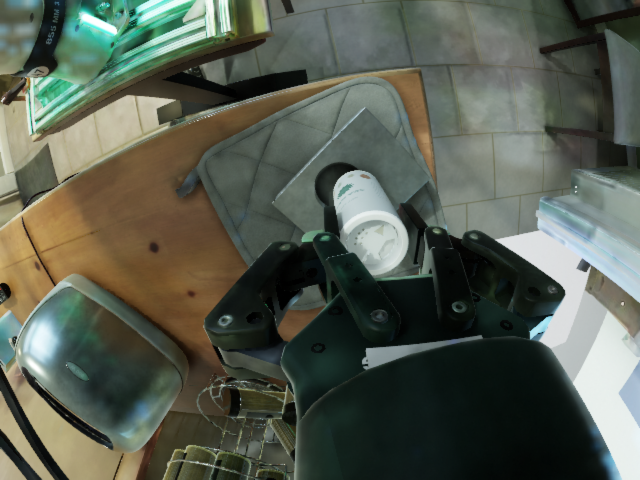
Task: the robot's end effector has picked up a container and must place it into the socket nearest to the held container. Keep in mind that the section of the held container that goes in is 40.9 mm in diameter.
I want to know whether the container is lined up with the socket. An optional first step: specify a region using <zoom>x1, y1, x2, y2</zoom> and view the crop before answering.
<zoom>280, 130, 420, 270</zoom>
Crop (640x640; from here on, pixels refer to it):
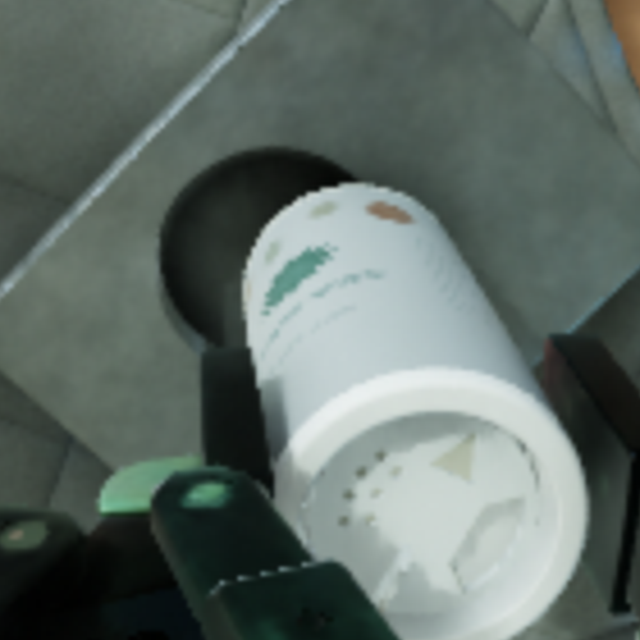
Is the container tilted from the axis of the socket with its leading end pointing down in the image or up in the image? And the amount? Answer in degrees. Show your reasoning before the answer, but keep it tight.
Leading end at [353, 290]
50 mm back along its center line: [388, 401]
If it were straight, that would be at [384, 373]
The difference has a component of 28.6 px down in the image
At about 6.35 px/mm, that's 28.6 / 6.35 = 4.5 mm
Its tail end leans asin(4.5 / 50) = 5° that way, so its leading end points up in the image
Final answer: 5° up
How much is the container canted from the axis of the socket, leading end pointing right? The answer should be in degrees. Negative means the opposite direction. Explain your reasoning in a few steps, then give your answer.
Leading end at [353, 290]
50 mm back along its center line: [388, 401]
If it were straight, that would be at [384, 373]
The difference has a component of 6.0 px right
At about 6.62 px/mm, that's 6.0 / 6.62 = 0.9 mm
Its tail end leans asin(0.9 / 50) = 1° that way, so its leading end points left
Final answer: -1
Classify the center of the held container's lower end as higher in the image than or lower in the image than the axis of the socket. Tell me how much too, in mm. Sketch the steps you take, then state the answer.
Leading end at [353, 290], socket at [274, 266]
Gap along the axis ≈ 3.1 mm
Pushed straight in, it lands at [352, 286]
Its miss has a component of 17.6 px down in the image
Scale that way ≈ 5.16 px/mm
Offset = 17.6 / 5.16 = 3.4 mm
Final answer: 3.4 mm lower
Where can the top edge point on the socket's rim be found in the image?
[277, 147]
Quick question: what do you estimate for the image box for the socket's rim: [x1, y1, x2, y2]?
[154, 147, 394, 381]
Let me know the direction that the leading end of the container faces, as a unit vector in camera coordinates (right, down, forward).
[0.02, -0.49, 0.87]
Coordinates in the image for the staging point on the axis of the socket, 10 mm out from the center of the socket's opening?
[276, 279]
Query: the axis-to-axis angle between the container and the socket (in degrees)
5
